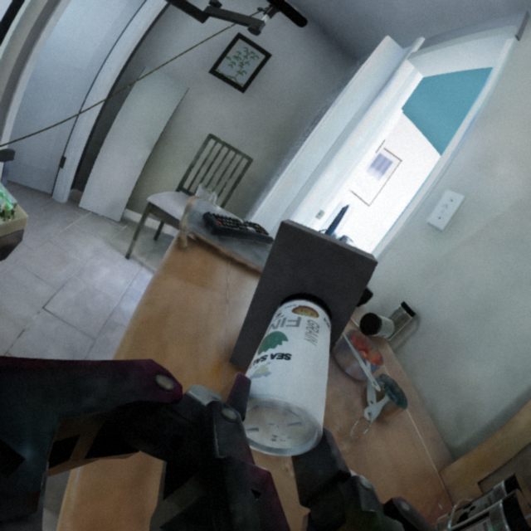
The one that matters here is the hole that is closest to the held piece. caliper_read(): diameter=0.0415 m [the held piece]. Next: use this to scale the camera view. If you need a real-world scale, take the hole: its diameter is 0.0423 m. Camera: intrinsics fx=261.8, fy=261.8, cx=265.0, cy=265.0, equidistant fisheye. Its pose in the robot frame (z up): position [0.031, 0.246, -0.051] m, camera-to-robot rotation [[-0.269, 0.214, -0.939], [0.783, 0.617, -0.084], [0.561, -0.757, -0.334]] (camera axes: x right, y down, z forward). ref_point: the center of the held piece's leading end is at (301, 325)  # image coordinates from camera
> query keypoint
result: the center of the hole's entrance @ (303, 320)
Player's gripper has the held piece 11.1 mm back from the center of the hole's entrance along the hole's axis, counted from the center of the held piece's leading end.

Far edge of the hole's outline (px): (295, 343)
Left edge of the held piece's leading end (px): (272, 317)
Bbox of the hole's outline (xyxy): [275, 292, 332, 345]
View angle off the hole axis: 26°
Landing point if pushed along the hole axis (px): (303, 319)
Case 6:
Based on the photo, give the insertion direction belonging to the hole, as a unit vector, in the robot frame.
[-1.00, -0.01, 0.00]
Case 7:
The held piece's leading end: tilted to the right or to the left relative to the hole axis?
Left
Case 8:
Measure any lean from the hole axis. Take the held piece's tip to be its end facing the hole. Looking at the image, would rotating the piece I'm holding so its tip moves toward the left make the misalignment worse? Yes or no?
Yes
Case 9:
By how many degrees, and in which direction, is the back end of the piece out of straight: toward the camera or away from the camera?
4°, away from the camera
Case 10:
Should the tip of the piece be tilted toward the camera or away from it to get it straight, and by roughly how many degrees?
Away from the camera, 4°
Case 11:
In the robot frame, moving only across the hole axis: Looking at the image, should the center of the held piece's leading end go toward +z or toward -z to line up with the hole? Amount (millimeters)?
-z, 0.6 mm
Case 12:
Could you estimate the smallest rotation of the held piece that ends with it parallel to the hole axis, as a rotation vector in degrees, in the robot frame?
[0, -3, -3]
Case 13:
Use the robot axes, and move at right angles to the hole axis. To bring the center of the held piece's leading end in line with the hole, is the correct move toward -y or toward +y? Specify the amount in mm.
+y, 0.3 mm
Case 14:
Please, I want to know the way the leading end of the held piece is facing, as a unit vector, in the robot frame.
[-1.00, -0.06, 0.04]
